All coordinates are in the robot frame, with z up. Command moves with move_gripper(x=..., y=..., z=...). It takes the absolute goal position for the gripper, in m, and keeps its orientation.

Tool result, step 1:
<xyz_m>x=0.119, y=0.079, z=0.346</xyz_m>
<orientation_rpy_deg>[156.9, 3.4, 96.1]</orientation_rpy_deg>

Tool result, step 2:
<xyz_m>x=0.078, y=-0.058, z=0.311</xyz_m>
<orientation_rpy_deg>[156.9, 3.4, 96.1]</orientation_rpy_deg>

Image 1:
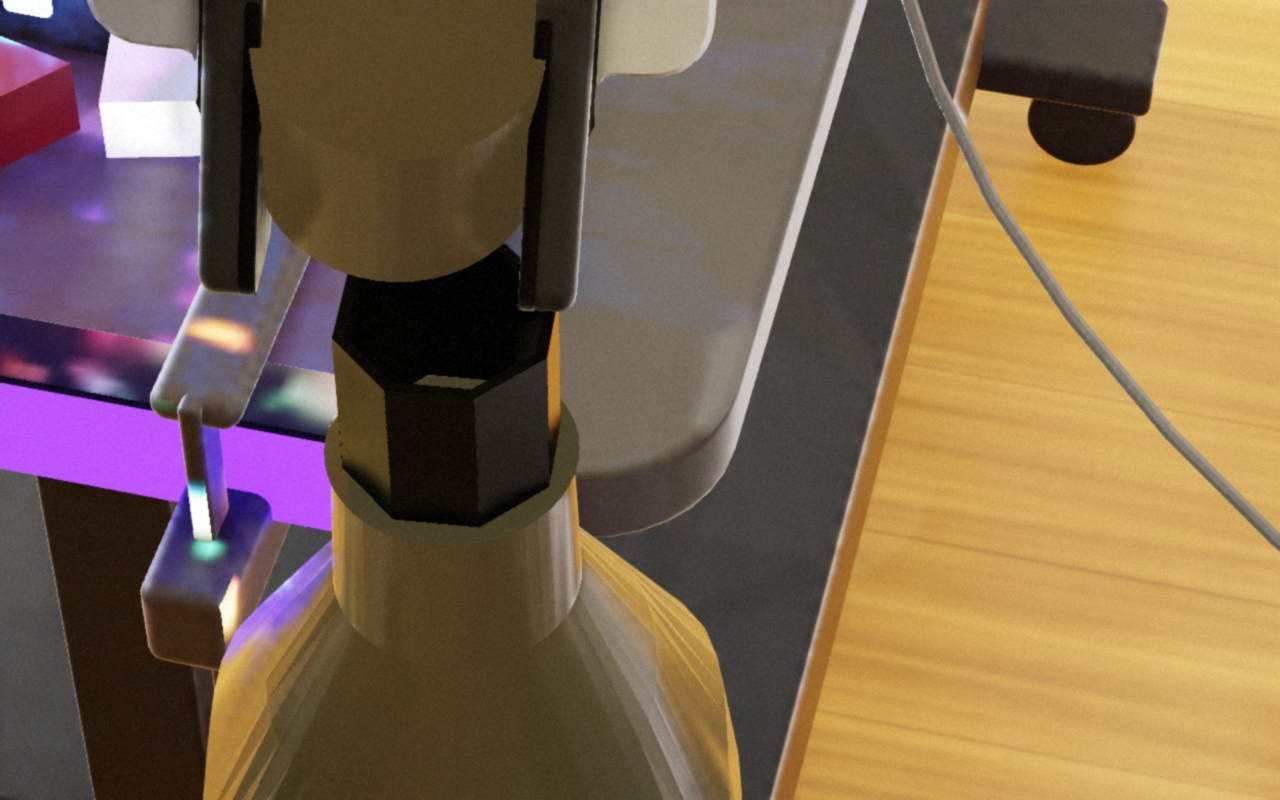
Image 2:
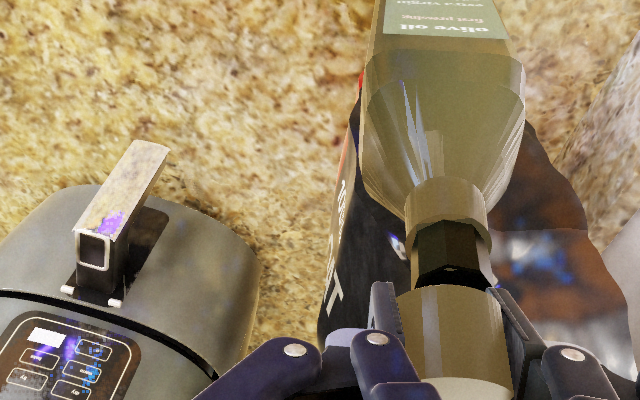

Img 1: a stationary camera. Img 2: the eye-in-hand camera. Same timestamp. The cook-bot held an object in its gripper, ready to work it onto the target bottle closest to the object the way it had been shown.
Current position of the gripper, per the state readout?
x=0.078, y=-0.058, z=0.311
